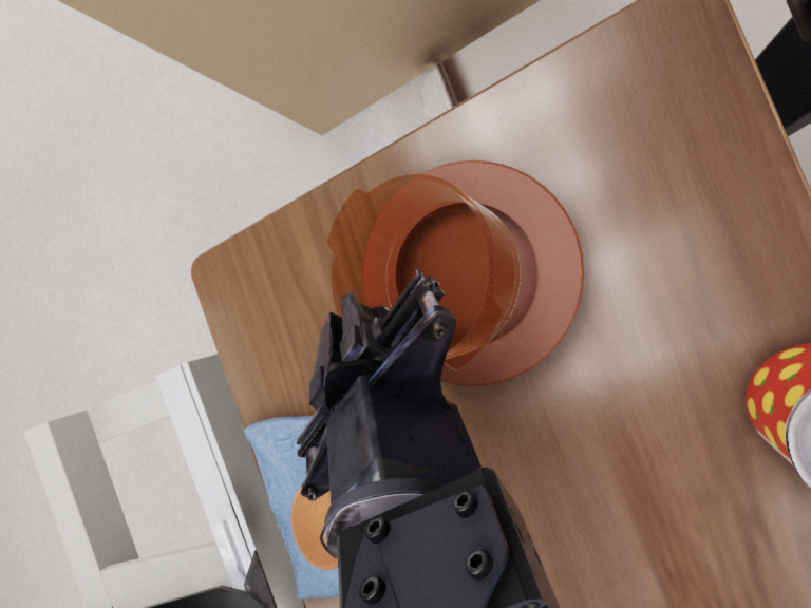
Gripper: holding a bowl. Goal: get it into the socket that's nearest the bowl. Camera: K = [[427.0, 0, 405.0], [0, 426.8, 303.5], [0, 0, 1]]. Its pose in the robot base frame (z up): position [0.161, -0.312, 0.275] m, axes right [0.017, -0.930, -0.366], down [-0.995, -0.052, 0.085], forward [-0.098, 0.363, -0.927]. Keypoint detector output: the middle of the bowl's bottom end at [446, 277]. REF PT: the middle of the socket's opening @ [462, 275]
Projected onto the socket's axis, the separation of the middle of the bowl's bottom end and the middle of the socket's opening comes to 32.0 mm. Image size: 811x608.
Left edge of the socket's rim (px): [395, 275]
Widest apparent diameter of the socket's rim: 145 px
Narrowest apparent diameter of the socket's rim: 141 px
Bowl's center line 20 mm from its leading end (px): [425, 275]
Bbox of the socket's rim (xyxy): [396, 202, 537, 347]
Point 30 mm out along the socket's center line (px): [448, 277]
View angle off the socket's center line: 14°
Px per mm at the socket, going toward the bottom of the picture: 1.7
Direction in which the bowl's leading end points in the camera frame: [0.56, 0.01, 0.83]
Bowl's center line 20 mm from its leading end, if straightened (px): [434, 278]
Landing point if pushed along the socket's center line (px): [461, 276]
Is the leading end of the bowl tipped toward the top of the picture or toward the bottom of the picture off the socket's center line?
Down
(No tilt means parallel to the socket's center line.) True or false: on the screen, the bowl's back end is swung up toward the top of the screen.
True
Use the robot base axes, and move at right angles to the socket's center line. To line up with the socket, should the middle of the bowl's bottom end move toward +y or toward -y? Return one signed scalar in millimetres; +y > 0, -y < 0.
0
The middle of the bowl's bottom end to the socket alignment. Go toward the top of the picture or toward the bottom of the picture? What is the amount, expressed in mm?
0 mm
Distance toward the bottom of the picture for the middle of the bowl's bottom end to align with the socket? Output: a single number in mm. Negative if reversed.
0
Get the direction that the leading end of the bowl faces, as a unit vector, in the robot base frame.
[-0.08, -0.22, -0.97]
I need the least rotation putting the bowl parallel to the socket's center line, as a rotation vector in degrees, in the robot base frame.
[13, -5, 0]
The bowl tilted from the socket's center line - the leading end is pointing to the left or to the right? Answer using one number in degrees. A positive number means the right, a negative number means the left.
13
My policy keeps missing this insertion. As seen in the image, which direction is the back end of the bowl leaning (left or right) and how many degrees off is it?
Left, 13 degrees
